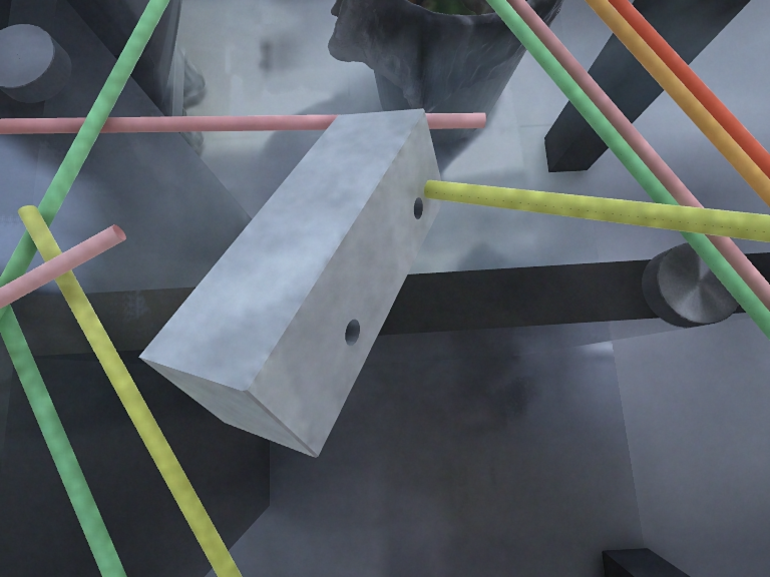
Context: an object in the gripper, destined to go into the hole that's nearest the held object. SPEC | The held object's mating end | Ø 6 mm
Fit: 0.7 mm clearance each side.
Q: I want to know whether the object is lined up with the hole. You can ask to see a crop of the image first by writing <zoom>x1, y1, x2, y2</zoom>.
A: <zoom>380, 130, 510, 260</zoom>
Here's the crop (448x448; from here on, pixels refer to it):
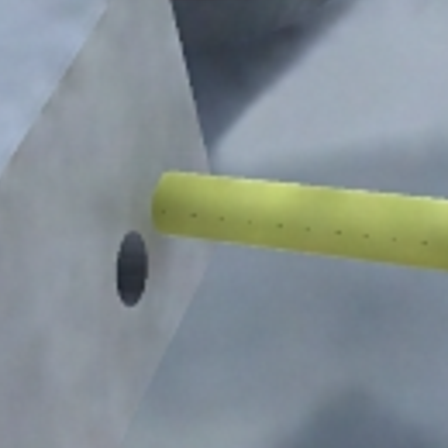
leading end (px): x=166, y=203
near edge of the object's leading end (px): x=151, y=202
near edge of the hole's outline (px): x=115, y=269
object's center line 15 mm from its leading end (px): x=312, y=220
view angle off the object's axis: 62°
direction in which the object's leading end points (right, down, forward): [-0.83, -0.22, 0.51]
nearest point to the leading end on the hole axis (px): x=150, y=270
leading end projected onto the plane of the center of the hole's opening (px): x=148, y=202
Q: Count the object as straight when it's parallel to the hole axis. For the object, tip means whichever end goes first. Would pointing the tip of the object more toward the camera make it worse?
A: No
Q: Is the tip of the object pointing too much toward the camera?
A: No
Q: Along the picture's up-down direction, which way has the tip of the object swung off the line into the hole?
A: Upward
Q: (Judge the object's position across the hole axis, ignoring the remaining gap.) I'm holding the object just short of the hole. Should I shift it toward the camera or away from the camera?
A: I should shift it toward the camera.
